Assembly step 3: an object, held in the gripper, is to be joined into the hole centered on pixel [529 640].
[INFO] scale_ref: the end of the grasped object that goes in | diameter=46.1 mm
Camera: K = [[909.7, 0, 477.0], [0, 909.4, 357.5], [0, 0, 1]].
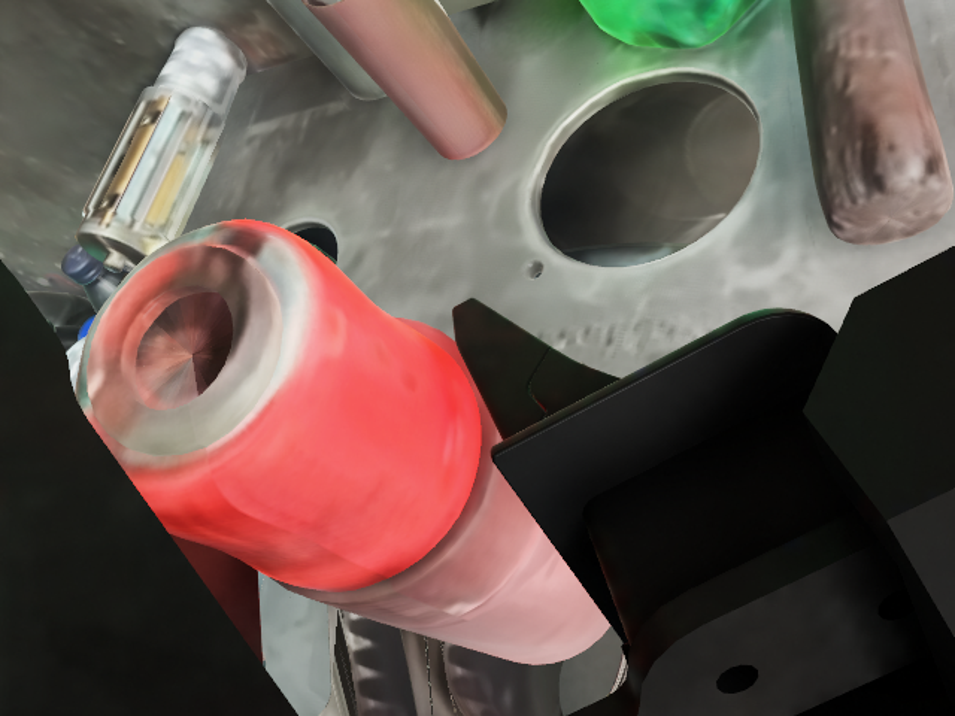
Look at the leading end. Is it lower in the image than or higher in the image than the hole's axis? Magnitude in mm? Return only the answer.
Higher, 16.5 mm

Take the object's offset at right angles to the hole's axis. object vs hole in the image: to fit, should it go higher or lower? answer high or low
low

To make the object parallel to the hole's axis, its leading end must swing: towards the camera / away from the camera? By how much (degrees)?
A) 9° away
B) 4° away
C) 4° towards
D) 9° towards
D

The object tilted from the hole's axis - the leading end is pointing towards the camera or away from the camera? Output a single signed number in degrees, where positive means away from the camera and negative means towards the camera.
9
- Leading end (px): [537, 566]
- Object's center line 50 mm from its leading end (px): [463, 519]
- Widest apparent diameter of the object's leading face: 190 px
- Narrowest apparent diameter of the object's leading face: 176 px
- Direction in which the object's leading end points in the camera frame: [0.35, 0.39, 0.85]
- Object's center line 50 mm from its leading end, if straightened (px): [433, 503]
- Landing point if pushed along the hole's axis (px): [547, 572]
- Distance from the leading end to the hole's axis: 17.0 mm
